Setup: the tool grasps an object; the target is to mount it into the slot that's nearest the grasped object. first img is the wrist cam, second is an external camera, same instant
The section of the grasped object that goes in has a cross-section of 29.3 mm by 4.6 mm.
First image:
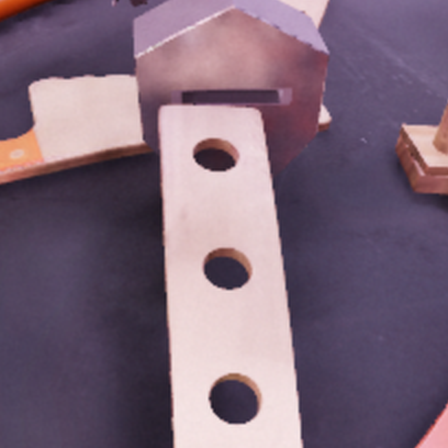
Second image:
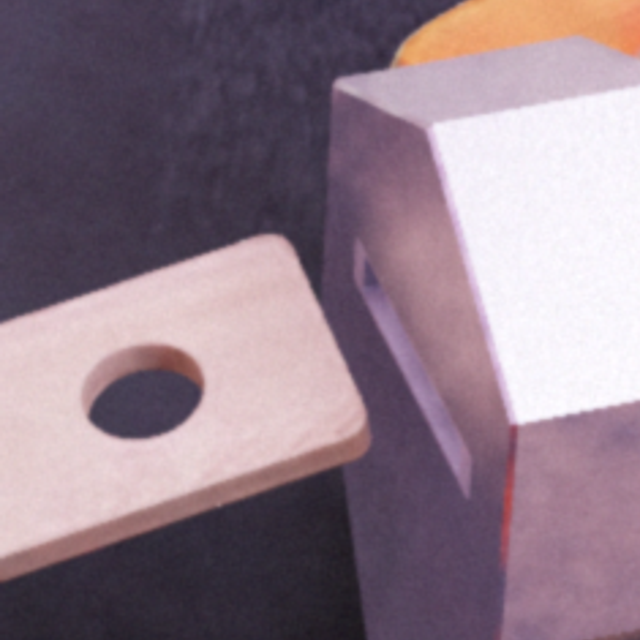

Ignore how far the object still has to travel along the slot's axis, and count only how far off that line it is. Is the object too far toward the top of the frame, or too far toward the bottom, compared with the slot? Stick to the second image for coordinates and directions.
Too far toward the top
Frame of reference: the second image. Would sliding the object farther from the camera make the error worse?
Yes
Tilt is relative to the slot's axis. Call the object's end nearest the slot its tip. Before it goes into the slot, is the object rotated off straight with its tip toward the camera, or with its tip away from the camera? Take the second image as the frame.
It's rotated with its tip toward the camera.
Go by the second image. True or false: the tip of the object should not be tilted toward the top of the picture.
True
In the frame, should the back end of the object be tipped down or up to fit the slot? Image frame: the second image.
up
